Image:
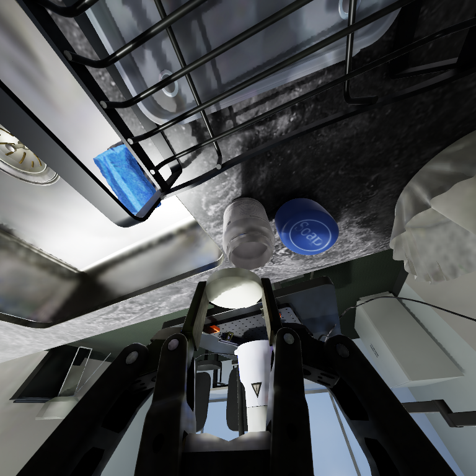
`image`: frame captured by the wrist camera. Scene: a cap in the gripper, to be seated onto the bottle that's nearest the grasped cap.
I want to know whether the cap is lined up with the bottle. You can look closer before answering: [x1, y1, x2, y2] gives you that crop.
[160, 190, 300, 330]
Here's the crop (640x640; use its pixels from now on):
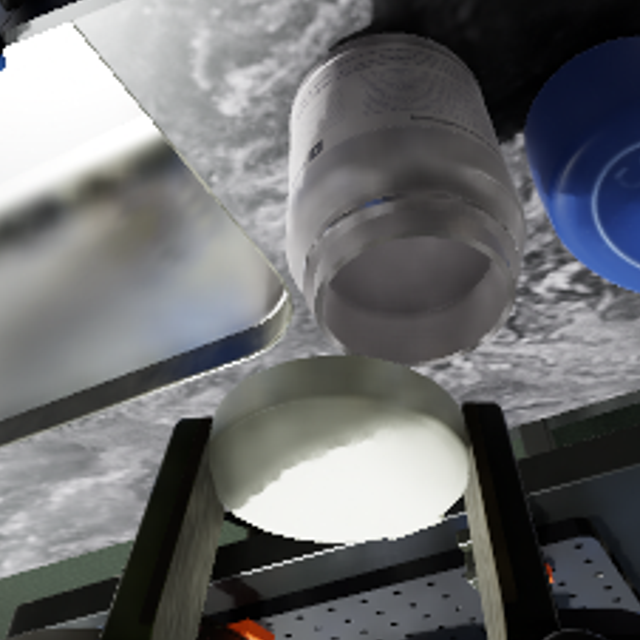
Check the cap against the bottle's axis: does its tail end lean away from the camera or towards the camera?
towards
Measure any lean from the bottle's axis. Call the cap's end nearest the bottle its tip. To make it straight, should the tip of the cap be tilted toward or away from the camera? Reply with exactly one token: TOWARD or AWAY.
TOWARD
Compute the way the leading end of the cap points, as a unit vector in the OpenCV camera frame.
[-0.01, -0.62, 0.78]
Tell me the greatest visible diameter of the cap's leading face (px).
255
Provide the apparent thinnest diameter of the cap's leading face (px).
150
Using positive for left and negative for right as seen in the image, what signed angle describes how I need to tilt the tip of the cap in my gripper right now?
1.9°
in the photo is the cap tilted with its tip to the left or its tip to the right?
right
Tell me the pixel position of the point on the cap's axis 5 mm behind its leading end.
[338, 463]
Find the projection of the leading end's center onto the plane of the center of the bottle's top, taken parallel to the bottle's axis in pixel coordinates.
[336, 344]
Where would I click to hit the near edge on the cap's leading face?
[326, 353]
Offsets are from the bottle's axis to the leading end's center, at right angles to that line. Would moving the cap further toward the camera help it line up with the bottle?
Yes
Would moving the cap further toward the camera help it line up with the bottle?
Yes
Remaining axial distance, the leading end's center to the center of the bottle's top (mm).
20 mm
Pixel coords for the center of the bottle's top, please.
[415, 306]
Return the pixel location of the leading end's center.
[338, 437]
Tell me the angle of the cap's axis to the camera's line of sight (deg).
56.2
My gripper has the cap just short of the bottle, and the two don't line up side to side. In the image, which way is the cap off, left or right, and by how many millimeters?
Left, 15 mm
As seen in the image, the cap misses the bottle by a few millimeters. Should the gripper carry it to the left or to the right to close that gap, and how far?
To the right, 15 mm
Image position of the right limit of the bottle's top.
[516, 297]
